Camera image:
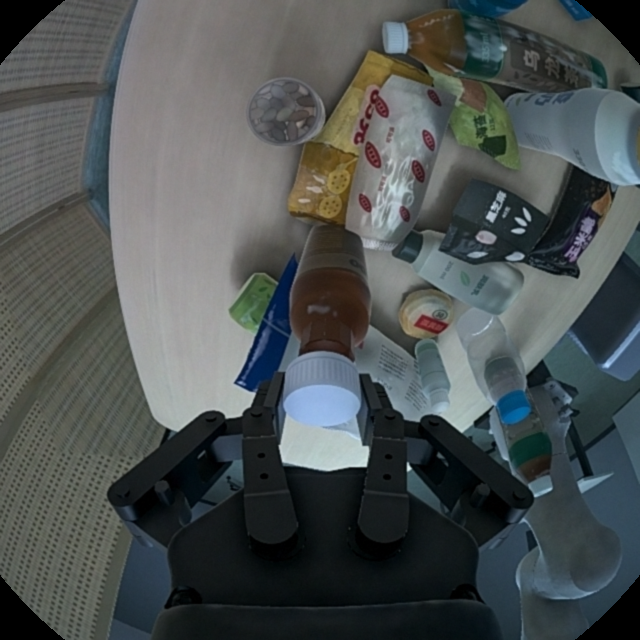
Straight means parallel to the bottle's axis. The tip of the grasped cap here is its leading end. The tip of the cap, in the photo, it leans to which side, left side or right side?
left
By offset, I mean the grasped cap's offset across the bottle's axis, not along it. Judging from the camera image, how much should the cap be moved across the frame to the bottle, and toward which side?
1 mm toward the right
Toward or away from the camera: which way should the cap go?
Away from the camera
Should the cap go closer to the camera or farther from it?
Farther
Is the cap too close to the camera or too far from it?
Too close
